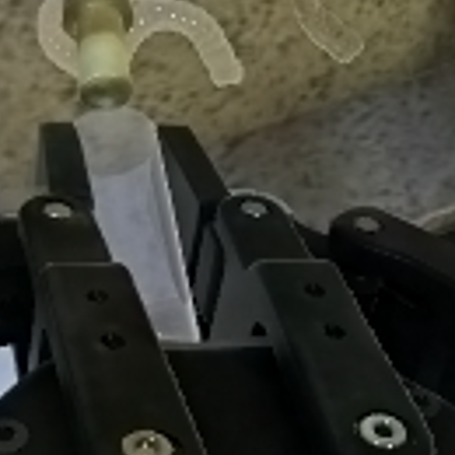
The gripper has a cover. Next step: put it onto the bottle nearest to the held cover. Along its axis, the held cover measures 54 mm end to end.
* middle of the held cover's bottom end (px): (109, 143)
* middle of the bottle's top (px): (105, 95)
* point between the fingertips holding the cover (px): (110, 166)
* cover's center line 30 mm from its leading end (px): (127, 252)
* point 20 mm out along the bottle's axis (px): (111, 159)
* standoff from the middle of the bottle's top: 13.3 mm
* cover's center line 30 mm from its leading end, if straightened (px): (117, 254)
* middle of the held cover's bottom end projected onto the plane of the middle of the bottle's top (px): (105, 101)
